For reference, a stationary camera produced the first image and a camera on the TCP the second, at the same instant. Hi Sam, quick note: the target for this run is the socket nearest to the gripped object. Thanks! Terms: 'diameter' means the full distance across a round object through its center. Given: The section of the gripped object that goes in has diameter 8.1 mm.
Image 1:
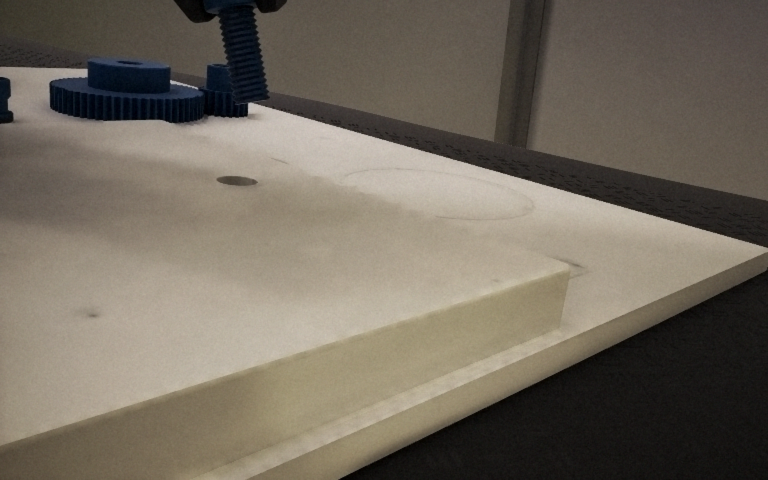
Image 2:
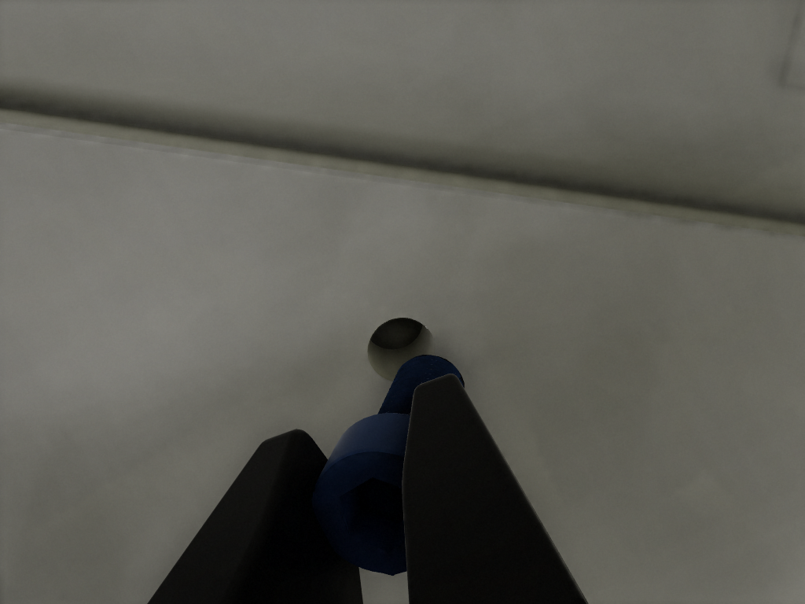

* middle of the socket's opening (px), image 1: (237, 180)
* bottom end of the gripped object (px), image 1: (252, 102)
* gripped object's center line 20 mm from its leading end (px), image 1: (235, 8)
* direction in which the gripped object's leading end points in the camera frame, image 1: [0.15, 0.97, 0.18]
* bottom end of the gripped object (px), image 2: (429, 385)
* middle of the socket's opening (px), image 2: (401, 350)
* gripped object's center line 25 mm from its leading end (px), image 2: (387, 496)
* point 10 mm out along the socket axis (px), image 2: (409, 376)
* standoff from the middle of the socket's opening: 1.79 cm
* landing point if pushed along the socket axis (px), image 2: (413, 337)
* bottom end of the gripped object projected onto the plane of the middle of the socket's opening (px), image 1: (247, 181)
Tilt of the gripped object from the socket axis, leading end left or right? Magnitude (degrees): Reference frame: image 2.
right, 16°
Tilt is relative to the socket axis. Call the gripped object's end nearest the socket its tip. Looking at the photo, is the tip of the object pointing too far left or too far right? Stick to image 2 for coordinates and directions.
It's pointing too far right.
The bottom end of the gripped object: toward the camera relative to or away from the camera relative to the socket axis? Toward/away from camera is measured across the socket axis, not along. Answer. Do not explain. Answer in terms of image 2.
toward
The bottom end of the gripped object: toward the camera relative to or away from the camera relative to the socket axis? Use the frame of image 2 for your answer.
toward
